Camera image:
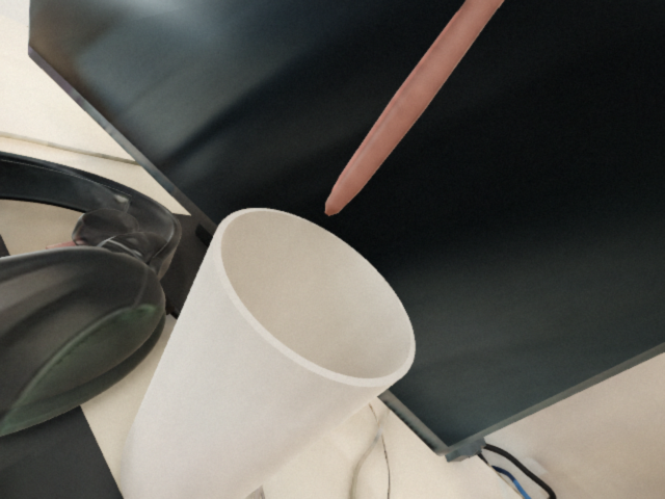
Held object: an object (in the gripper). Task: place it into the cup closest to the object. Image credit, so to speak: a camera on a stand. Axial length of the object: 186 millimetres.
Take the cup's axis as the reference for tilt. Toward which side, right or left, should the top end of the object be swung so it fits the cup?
left

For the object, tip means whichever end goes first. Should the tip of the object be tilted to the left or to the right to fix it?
The tip should be tilted to the right.

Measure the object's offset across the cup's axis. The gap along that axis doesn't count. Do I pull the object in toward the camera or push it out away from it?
Pull it in toward the camera, 15 mm.

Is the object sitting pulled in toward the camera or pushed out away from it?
Pushed out away from the camera, 15 mm.

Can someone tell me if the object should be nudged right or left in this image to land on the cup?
It should be nudged right.

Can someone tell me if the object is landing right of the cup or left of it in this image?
It's landing left of it.

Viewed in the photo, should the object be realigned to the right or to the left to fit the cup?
Right

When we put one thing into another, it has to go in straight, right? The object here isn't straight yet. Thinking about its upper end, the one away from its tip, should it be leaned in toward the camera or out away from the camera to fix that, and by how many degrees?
In toward the camera, 9.2 degrees.
